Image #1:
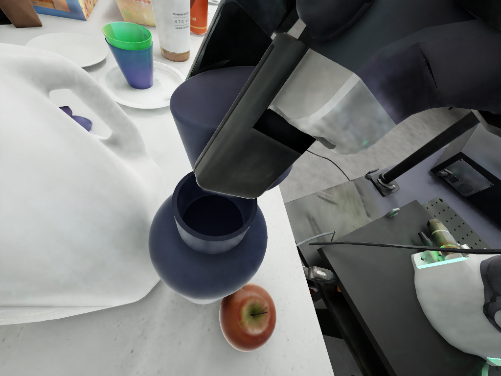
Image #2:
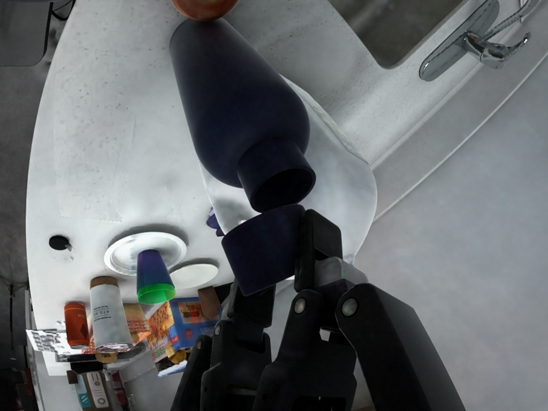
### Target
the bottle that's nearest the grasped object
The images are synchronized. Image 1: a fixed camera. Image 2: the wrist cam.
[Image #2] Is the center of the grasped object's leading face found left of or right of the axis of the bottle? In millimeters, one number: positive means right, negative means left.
-16.7

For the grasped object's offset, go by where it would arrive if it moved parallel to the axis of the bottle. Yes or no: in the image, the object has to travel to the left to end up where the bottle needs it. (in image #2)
No

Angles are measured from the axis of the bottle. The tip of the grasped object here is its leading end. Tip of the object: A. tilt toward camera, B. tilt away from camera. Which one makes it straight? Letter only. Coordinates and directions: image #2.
B

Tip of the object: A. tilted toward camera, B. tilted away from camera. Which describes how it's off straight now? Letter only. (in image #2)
A
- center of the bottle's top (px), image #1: [216, 199]
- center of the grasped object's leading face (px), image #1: [242, 156]
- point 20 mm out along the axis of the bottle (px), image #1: [220, 172]
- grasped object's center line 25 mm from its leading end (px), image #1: [238, 98]
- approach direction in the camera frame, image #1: [-0.21, 0.52, 0.83]
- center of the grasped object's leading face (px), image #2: [262, 225]
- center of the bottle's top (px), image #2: [284, 191]
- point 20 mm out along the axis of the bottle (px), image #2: [301, 223]
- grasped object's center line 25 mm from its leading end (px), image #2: [284, 273]
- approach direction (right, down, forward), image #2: [-0.38, -0.77, 0.51]
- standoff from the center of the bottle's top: 13.3 mm
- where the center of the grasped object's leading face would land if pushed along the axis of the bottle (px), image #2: [252, 203]
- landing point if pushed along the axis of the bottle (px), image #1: [237, 174]

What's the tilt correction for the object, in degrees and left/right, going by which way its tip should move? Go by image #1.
14° left

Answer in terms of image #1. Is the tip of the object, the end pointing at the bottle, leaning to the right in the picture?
Yes
